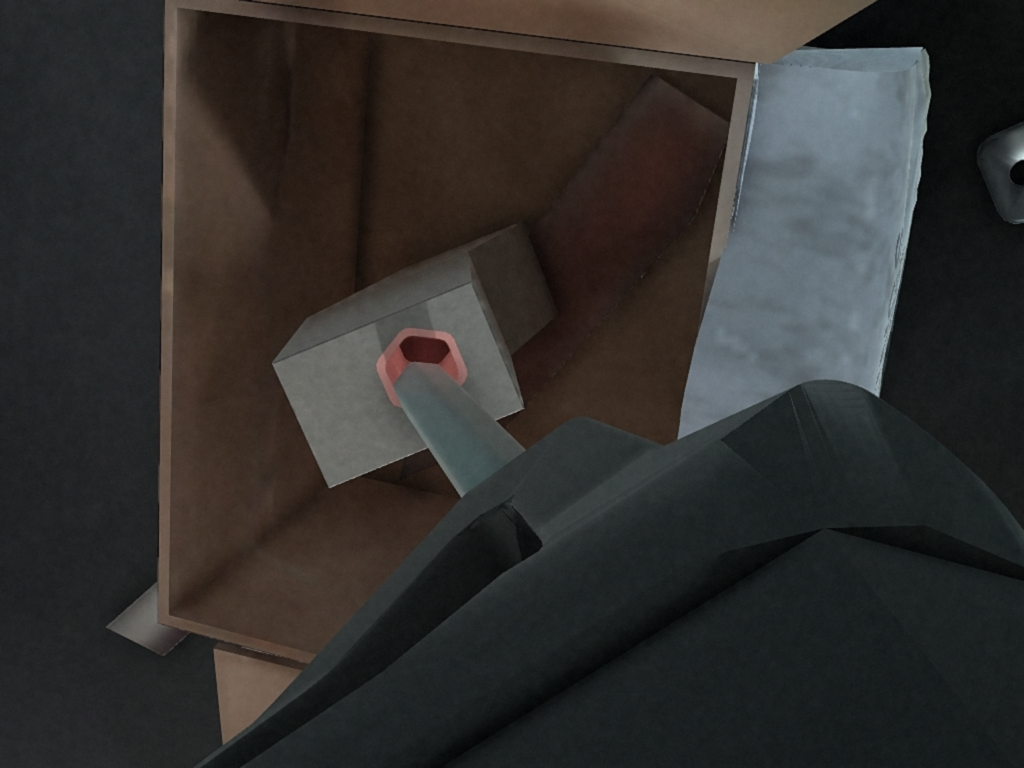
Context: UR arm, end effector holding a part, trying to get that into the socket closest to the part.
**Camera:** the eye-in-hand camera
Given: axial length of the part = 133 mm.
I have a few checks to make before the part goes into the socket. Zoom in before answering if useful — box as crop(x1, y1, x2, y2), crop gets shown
crop(350, 310, 520, 480)
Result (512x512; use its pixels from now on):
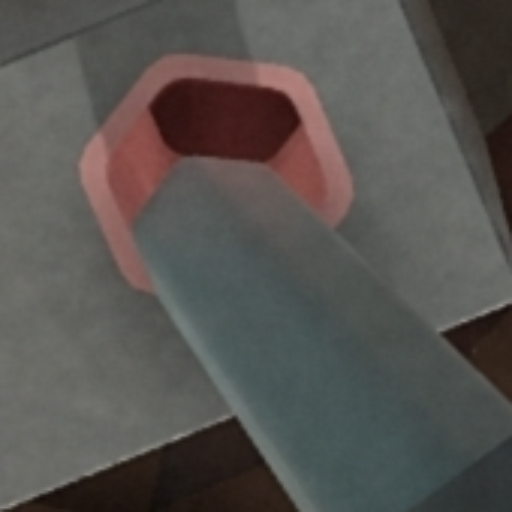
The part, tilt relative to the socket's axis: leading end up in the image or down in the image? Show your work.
Leading end at x=215, y=234
50 mm back along its center line: x=392, y=448
If it were straight, that would be at x=183, y=503
The difference has a component of 47.7 px up in the image
At about 25.61 px/mm, that's 47.7 / 25.61 = 1.9 mm
Its tail end leans asin(1.9 / 50) = 2° that way, so its leading end points down in the image
So: Down
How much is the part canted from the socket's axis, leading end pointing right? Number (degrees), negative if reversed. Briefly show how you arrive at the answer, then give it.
Leading end at x=215, y=234
50 mm back along its center line: x=392, y=448
If it were straight, that would be at x=183, y=503
The difference has a component of 208.9 px right
At about 26.54 px/mm, that's 208.9 / 26.54 = 7.9 mm
Its tail end leans asin(7.9 / 50) = 9° that way, so its leading end points left
So: -9
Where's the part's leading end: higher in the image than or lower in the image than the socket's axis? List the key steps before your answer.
Leading end at x=215, y=234, socket at x=216, y=180
Gap along the axis ≈ 1.3 mm
Pushed straight in, it lands at x=216, y=229
Its miss has a component of 49.2 px down in the image
Scale that way ≈ 19.19 px/mm
Offset = 49.2 / 19.19 = 2.6 mm
So: Lower
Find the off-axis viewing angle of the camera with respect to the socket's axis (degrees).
11
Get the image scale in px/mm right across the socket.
19.6
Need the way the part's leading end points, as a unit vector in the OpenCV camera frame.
[-0.20, -0.16, 0.97]
